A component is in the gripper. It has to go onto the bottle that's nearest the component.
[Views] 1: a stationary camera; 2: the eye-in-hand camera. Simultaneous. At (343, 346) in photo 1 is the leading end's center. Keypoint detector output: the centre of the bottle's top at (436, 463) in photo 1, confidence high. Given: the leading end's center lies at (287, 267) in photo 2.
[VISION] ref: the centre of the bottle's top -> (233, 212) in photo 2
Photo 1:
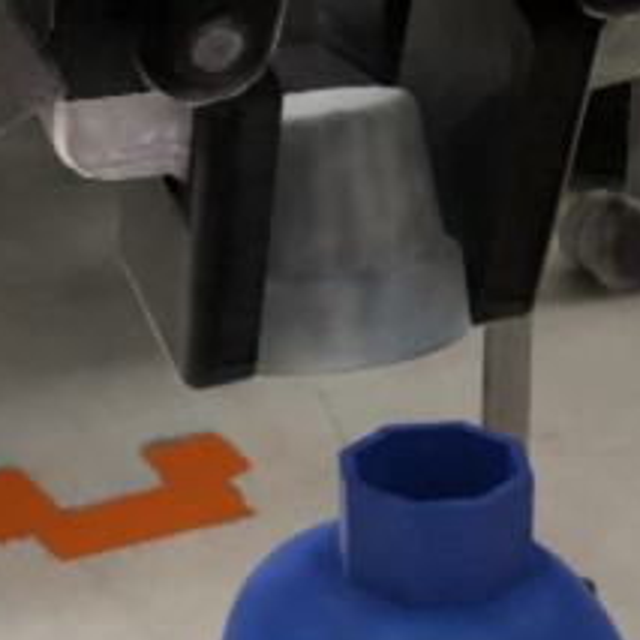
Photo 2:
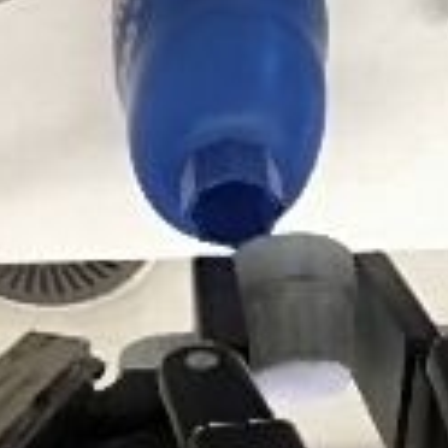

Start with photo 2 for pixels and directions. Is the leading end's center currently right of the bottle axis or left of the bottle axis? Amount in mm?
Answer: right, 9.1 mm

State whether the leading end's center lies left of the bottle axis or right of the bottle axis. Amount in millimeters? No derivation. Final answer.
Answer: right, 9.1 mm

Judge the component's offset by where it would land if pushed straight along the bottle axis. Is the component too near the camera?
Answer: No

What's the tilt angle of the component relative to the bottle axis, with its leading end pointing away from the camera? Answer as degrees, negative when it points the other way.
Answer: -15

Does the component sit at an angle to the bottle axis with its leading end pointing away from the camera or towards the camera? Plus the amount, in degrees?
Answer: towards, 15 degrees

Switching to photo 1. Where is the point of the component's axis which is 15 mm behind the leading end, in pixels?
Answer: (322, 192)

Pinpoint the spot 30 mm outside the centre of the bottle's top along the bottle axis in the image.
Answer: (438, 177)

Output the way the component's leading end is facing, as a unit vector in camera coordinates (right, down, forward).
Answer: [0.14, 0.96, 0.23]

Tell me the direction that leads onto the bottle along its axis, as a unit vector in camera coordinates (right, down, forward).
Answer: [0.02, 0.89, 0.45]

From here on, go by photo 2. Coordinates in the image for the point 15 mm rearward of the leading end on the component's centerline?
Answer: (295, 340)

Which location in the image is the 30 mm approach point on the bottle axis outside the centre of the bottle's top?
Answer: (242, 329)

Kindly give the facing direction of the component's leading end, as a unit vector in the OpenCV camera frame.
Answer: [-0.01, -0.83, 0.56]

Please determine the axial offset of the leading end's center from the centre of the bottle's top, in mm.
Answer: 13.9 mm

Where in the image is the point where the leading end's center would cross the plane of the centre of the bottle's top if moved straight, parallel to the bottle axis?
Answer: (281, 216)

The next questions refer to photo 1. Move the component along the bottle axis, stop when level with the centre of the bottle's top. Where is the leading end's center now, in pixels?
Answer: (343, 476)

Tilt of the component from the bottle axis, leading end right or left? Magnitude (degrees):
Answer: right, 7 degrees

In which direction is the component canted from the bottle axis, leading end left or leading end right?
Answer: right
